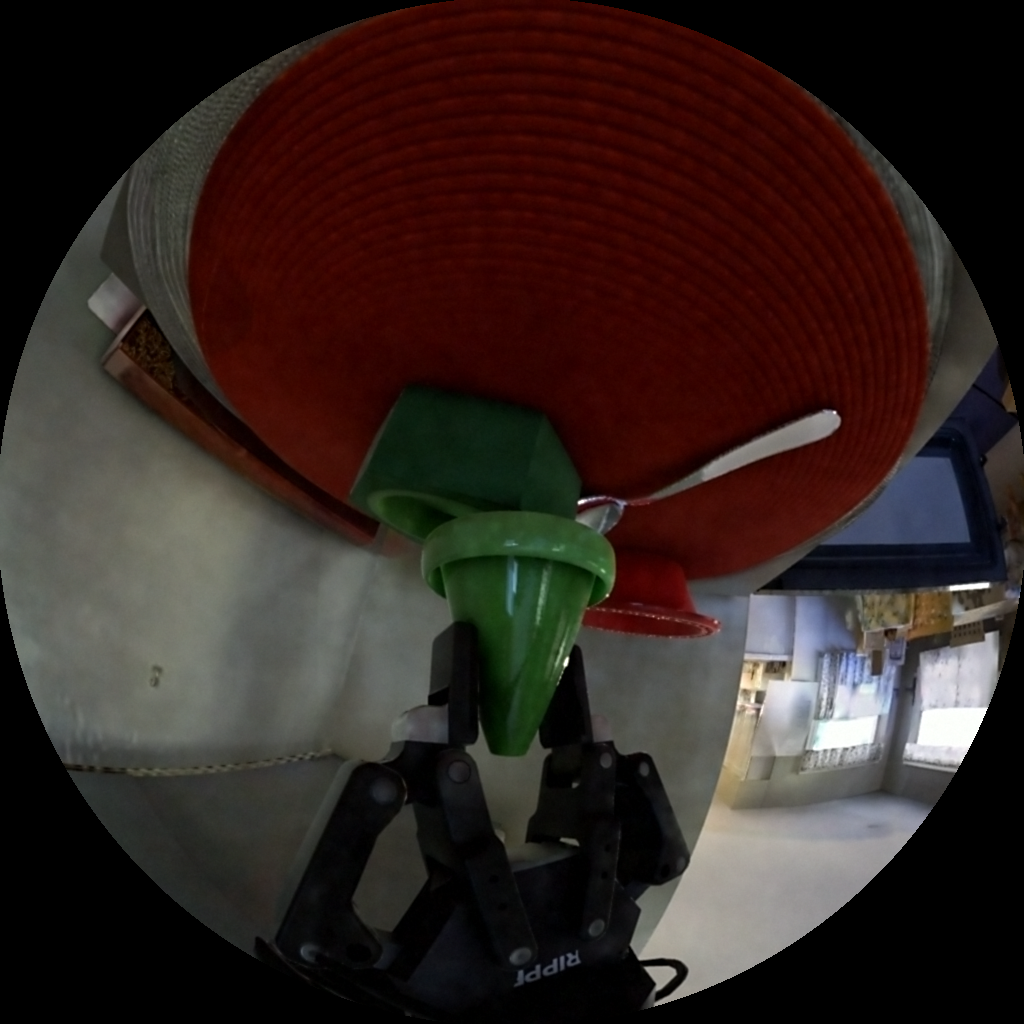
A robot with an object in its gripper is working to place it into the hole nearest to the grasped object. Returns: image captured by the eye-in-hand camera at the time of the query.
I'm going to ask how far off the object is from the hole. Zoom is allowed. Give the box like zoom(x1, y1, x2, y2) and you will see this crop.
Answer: zoom(270, 430, 860, 1020)
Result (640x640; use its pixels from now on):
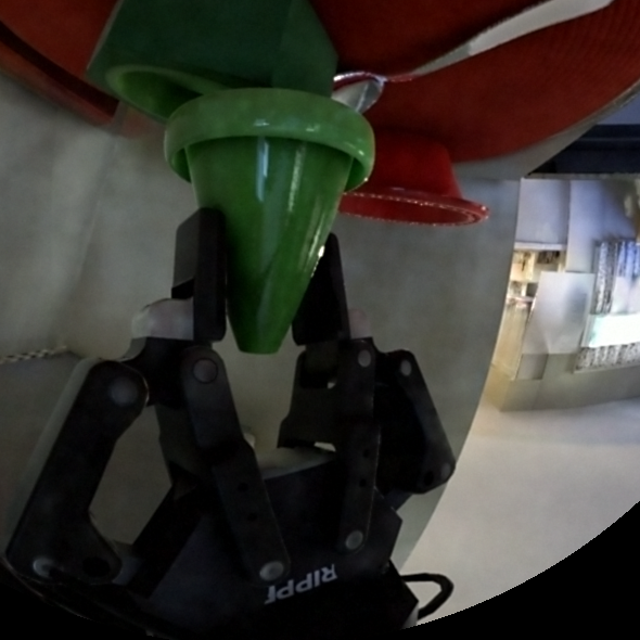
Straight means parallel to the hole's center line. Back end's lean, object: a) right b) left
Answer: a
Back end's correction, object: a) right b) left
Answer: b
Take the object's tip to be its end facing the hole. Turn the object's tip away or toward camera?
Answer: toward
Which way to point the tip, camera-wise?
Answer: Toward the camera.
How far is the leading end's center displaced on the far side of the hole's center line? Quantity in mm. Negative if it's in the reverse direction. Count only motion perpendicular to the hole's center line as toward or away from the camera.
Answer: -29.5
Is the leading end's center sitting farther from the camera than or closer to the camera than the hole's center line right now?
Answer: closer
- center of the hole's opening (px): (196, 109)
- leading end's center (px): (269, 139)
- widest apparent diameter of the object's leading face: 206 px
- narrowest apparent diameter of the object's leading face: 87 px
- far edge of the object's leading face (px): (254, 171)
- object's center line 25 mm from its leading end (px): (266, 211)
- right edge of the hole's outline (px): (277, 132)
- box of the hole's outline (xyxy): [115, 71, 278, 138]
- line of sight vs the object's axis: 66°
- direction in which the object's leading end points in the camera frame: [0.05, -0.85, 0.52]
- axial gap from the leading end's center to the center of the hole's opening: 10.9 mm
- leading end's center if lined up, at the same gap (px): (188, 134)
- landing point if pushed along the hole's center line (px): (277, 110)
